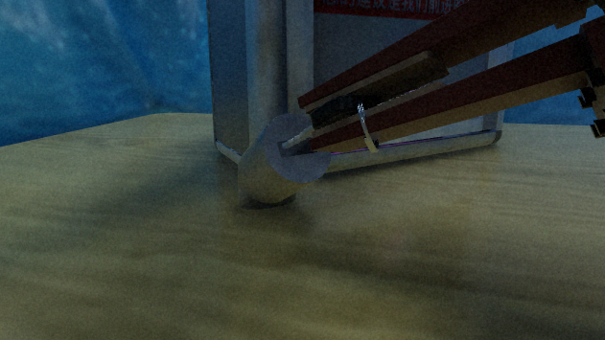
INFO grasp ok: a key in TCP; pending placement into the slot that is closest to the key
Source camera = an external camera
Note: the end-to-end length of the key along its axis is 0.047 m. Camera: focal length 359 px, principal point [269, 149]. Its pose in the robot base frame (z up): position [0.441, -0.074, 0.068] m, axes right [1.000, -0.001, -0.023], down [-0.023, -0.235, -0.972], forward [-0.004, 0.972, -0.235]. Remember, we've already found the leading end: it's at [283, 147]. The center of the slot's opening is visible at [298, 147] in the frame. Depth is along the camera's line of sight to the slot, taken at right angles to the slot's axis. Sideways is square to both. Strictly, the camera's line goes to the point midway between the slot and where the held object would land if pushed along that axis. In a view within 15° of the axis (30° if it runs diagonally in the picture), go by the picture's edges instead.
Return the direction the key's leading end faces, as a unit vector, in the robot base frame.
[-0.55, 0.70, -0.47]
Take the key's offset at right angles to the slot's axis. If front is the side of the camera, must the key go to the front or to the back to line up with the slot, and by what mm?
To the back, 7 mm.
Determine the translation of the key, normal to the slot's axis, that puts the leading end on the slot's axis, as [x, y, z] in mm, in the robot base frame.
[7.2, 3.3, 0.0]
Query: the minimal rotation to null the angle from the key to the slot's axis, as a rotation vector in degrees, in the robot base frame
[-1, -7, -10]
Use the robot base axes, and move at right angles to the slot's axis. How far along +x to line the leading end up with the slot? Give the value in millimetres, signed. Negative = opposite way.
7
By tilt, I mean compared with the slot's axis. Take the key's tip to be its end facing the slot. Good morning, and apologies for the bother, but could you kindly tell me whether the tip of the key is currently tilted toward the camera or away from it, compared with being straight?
Toward
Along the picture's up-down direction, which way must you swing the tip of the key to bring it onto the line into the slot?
Downward
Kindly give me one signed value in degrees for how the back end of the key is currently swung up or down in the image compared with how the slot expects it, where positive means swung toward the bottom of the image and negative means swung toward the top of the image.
+9°
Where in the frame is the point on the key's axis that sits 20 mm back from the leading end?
[315, 129]
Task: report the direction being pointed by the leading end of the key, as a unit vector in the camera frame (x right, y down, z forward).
[-0.53, 0.30, 0.79]
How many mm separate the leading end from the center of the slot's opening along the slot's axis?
3 mm
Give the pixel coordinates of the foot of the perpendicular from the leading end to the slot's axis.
[300, 144]
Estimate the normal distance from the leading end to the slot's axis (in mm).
8
